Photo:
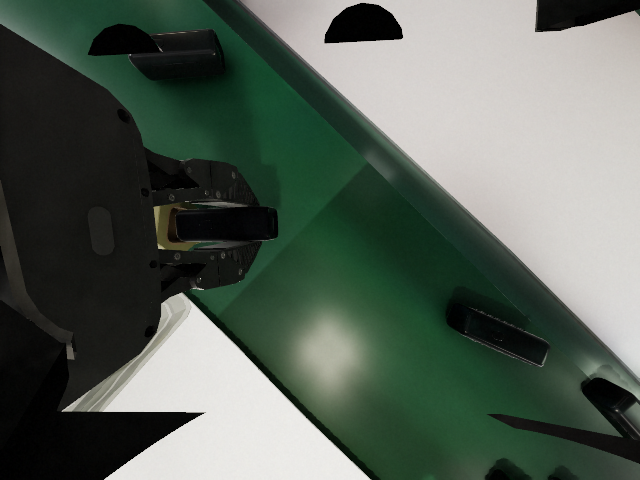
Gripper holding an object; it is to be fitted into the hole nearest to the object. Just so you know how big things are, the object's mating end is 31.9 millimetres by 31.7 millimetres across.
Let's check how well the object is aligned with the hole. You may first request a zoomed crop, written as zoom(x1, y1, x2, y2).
zoom(160, 150, 310, 300)
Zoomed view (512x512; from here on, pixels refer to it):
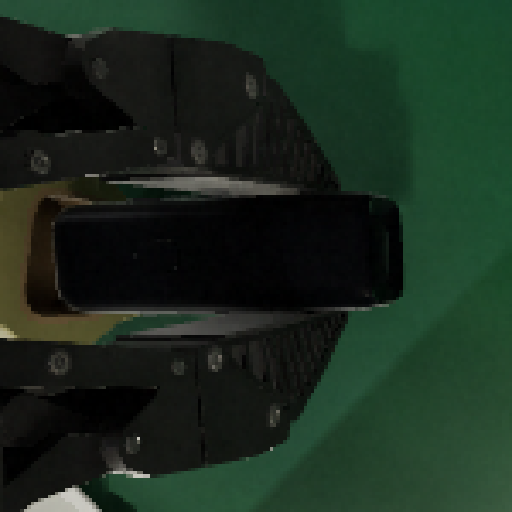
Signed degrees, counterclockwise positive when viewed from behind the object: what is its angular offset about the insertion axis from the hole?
+5
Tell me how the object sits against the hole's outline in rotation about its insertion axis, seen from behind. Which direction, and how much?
Counterclockwise, 5 degrees
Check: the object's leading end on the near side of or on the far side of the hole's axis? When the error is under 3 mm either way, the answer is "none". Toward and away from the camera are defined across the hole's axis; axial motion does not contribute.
none
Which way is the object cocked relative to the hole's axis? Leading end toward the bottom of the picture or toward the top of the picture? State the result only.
Down
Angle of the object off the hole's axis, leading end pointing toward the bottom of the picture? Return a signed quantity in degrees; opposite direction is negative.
7
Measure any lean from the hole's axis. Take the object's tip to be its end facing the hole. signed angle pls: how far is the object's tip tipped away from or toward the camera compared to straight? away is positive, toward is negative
+10°
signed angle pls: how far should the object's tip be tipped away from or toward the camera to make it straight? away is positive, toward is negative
-10°
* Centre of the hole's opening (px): (75, 257)
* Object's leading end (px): (91, 258)
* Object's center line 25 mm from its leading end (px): (164, 256)
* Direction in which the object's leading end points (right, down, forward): [-0.98, 0.01, 0.18]
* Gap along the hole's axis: 5.0 mm
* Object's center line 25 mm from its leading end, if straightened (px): (173, 268)
